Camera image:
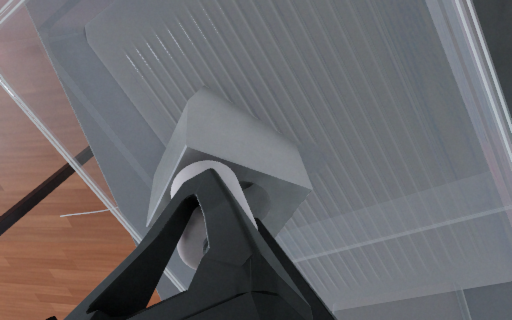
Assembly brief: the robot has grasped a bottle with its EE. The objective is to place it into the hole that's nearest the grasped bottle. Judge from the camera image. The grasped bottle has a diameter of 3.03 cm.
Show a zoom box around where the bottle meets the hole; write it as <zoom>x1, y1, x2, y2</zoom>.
<zoom>70, 70, 320, 320</zoom>
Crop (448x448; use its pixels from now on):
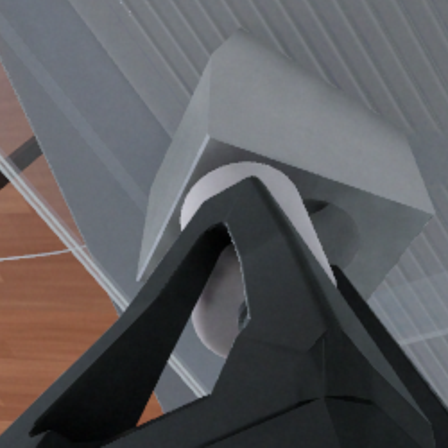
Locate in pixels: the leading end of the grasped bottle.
(241, 212)
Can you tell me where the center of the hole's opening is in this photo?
(302, 244)
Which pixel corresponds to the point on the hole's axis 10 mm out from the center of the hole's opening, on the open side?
(305, 270)
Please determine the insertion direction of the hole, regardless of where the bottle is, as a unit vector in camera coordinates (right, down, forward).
[-0.13, -0.59, 0.80]
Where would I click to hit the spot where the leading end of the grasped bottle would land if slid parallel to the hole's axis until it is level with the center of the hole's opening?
(241, 199)
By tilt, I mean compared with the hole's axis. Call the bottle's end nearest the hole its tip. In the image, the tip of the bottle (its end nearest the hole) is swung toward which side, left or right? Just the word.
left
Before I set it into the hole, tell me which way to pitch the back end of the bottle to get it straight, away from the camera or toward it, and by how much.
Away from the camera by 6°
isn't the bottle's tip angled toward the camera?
no
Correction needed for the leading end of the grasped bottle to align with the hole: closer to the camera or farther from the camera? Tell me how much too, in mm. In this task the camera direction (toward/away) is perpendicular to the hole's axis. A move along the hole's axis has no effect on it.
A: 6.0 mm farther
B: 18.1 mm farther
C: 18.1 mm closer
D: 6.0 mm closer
B
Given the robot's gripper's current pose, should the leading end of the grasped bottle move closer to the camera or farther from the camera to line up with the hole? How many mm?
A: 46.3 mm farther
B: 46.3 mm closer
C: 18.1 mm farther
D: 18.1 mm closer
C
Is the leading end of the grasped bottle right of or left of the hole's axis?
Left
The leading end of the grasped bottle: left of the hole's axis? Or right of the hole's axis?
Left
